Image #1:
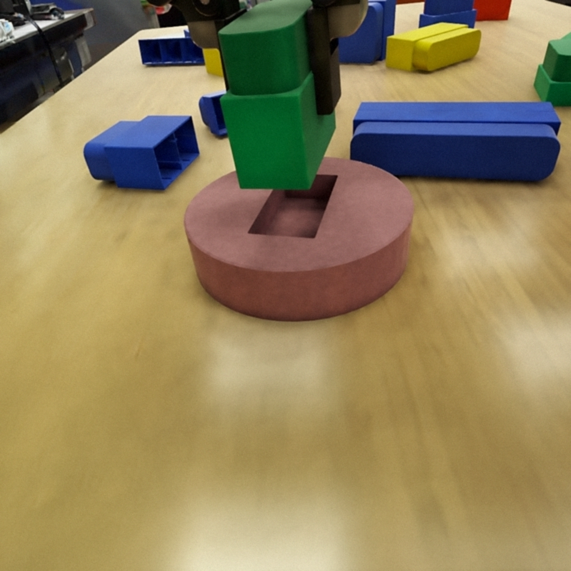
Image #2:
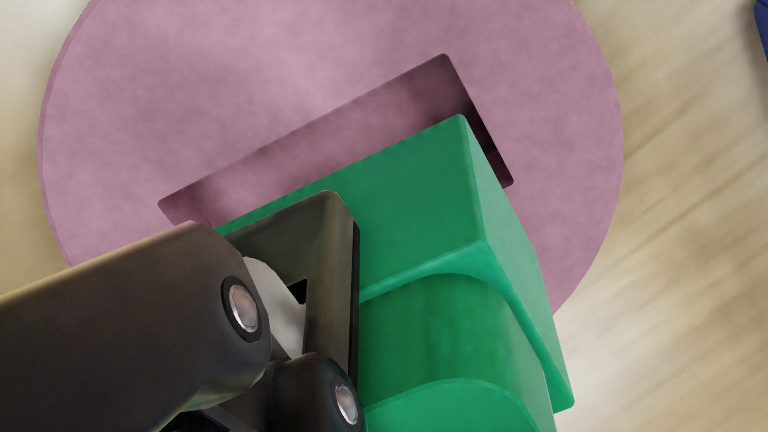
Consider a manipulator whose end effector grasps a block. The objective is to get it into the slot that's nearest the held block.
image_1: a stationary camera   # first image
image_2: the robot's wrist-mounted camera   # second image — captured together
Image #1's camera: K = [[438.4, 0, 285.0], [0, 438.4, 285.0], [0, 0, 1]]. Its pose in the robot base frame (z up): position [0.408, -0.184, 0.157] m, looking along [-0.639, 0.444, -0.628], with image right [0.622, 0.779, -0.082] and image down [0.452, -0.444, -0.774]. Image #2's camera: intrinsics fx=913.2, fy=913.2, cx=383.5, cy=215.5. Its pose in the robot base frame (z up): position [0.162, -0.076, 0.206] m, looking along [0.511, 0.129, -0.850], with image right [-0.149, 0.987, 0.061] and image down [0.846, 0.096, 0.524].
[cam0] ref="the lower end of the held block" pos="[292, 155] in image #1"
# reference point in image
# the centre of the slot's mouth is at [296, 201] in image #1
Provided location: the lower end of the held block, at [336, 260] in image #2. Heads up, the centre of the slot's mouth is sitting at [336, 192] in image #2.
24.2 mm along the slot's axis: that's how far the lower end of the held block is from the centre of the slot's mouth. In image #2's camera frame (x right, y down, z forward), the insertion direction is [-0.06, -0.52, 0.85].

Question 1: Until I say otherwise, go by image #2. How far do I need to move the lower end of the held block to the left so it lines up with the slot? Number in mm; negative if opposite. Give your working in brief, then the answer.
Leading end at [336, 260], slot at [336, 192]
Gap along the axis ≈ 24.2 mm
Pushed straight in, it lands at [334, 191]
Its miss has a component of 2.1 px to the left
Scale that way ≈ 5.09 px/mm
Offset = 2.1 / 5.09 = 0.4 mm
Final answer: -0.4

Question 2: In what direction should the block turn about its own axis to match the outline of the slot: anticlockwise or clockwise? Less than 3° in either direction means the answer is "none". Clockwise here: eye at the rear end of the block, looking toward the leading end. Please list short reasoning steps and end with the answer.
Across its leading end, its midline runs from [185, 327] to [501, 187]
Matched to the slot, that would run from [186, 328] to [501, 186]
So it's rolled about 0°
Final answer: none
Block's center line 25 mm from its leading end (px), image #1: [284, 101]
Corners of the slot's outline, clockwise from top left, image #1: [282, 173], [338, 175], [314, 238], [246, 233]
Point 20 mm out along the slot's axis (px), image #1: [293, 164]
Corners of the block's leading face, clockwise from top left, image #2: [135, 264], [462, 111], [538, 256], [232, 385]
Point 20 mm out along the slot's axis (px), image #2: [338, 249]
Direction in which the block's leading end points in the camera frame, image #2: [0.00, -0.51, 0.86]
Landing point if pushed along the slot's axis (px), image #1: [295, 201]

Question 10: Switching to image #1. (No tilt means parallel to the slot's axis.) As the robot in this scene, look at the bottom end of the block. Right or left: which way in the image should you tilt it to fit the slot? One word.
left

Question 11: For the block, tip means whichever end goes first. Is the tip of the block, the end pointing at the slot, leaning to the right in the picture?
Yes
